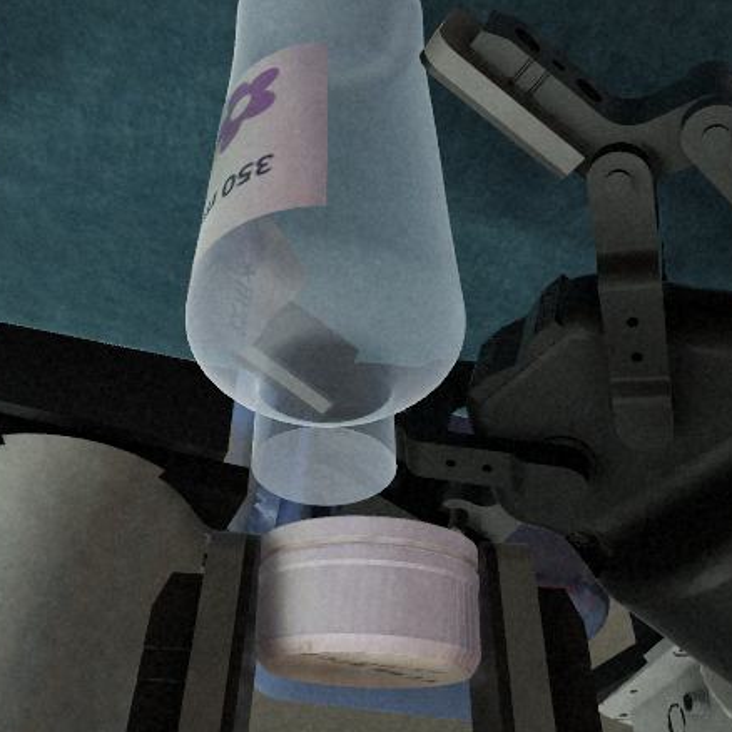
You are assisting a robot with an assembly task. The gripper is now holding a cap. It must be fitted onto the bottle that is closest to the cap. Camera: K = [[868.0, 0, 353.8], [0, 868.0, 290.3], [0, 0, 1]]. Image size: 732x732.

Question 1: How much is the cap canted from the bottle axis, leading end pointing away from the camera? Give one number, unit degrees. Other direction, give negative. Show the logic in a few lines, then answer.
Leading end at (368, 549)
10 mm back along its center line: (366, 618)
If it were straight, that would be at (369, 614)
The difference has a component of 5.8 px away from the camera
At about 2.93 px/mm, that's 5.8 / 2.93 = 2.0 mm
Its back end leans asin(2.0 / 10) = 12° that way, so its leading end points toward the camera
So: -12
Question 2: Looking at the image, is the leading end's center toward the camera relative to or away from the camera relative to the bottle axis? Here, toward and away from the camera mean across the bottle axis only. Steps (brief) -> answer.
Leading end at (368, 549), bottle at (324, 468)
Gap along the axis ≈ 18.8 mm
Pushed straight on, it lands at (367, 445)
Its miss has a component of 23.0 px toward the camera
Scale that way ≈ 3.27 px/mm
Offset = 23.0 / 3.27 = 7.0 mm
So: toward
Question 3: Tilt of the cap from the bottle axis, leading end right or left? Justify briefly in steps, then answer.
Leading end at (368, 549)
10 mm back along its center line: (366, 618)
If it were straight, that would be at (369, 614)
The difference has a component of 2.5 px left
At about 6.9 px/mm, that's 2.5 / 6.9 = 0.4 mm
Its back end leans asin(0.4 / 10) = 2° that way, so its leading end points right
So: right
